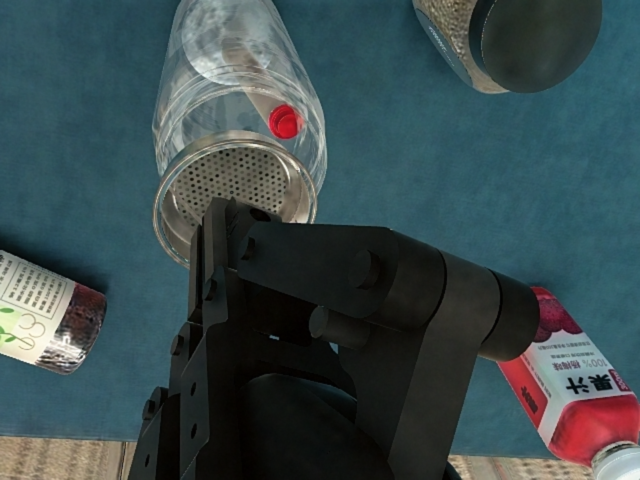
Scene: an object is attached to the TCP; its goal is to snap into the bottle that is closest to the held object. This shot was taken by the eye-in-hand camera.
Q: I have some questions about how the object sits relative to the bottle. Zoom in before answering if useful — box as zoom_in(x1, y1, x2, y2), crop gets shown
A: zoom_in(80, 20, 400, 340)
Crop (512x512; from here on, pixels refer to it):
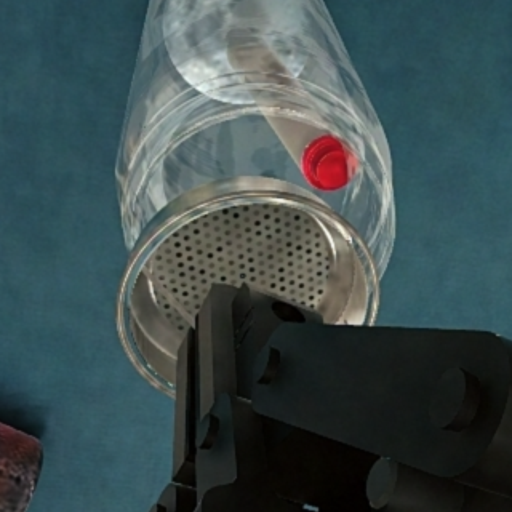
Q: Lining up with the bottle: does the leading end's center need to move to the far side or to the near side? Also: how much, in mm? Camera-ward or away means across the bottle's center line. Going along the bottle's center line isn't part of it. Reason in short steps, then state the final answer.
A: Leading end at (242, 274), bottle at (263, 235)
Gap along the axis ≈ 15.8 mm
Pushed straight in, it lands at (240, 240)
Its miss has a component of 3.3 px to the far side
Scale that way ≈ 4.12 px/mm
Offset = 3.3 / 4.12 = 0.8 mm
=> 0.8 mm to the near side
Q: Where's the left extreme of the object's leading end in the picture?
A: (132, 290)
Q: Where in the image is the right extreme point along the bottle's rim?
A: (384, 225)
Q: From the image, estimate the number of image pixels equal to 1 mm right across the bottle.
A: 4.6
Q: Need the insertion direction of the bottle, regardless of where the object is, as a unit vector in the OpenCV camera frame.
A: [-0.16, -0.55, 0.82]
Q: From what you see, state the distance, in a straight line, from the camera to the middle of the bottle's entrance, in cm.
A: 20.2 cm
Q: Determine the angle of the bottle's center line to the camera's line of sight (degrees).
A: 26
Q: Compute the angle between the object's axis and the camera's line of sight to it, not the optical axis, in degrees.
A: 33
